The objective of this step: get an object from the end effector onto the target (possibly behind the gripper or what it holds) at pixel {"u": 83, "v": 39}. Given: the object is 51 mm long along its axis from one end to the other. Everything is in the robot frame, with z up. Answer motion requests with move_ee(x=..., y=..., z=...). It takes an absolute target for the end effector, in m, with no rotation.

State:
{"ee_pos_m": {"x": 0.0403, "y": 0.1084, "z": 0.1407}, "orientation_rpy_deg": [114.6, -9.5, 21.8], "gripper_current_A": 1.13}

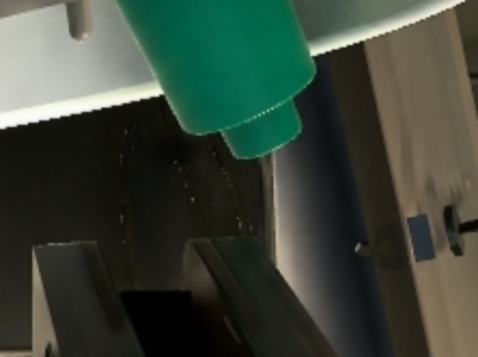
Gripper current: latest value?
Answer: 1.13 A
